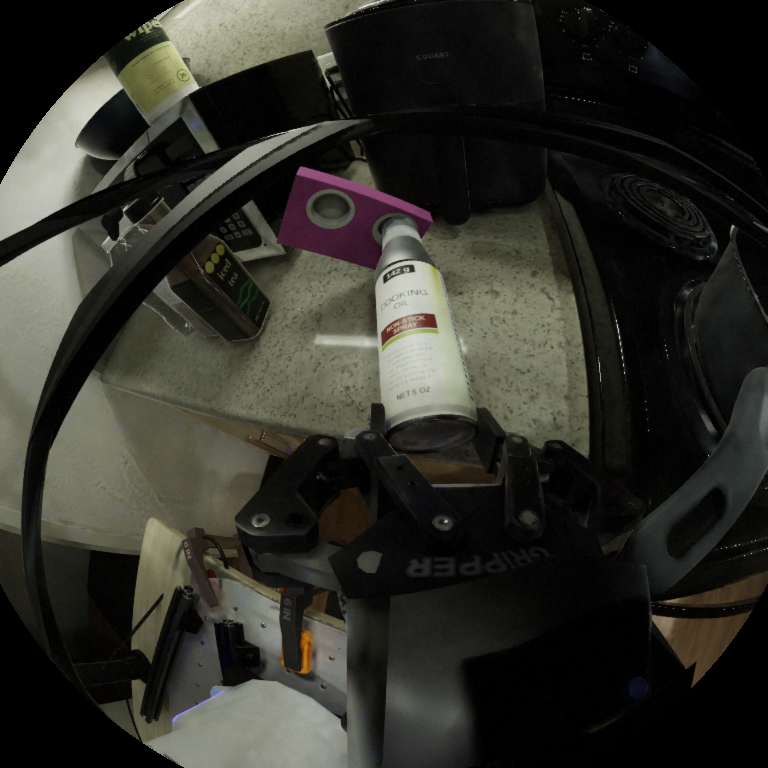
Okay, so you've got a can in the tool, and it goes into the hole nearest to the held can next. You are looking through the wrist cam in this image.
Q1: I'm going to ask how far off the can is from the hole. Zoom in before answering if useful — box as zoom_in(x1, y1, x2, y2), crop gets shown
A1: zoom_in(330, 200, 470, 340)
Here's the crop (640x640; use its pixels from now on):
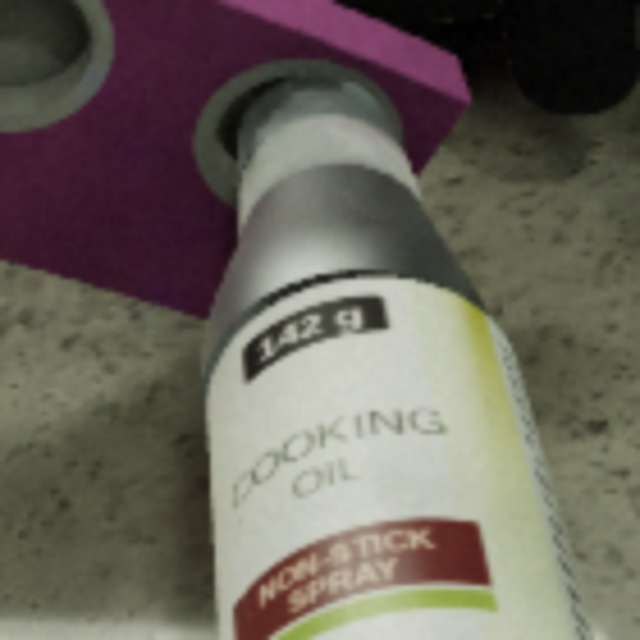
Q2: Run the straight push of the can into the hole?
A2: No. Swing the can's rear end 4° away from the camera, pivoting on its leading end. Move the can 3.5 mm left and 1.9 mm away from the camera. Then push it straight in.
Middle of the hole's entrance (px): (299, 144)
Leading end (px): (315, 139)
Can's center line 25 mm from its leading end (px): (326, 198)
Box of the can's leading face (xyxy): [236, 73, 392, 201]
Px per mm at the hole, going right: 4.6
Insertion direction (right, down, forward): [-0.04, -0.89, 0.45]
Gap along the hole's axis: 1.2 mm
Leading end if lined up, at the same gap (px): (299, 147)
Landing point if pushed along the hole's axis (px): (314, 136)
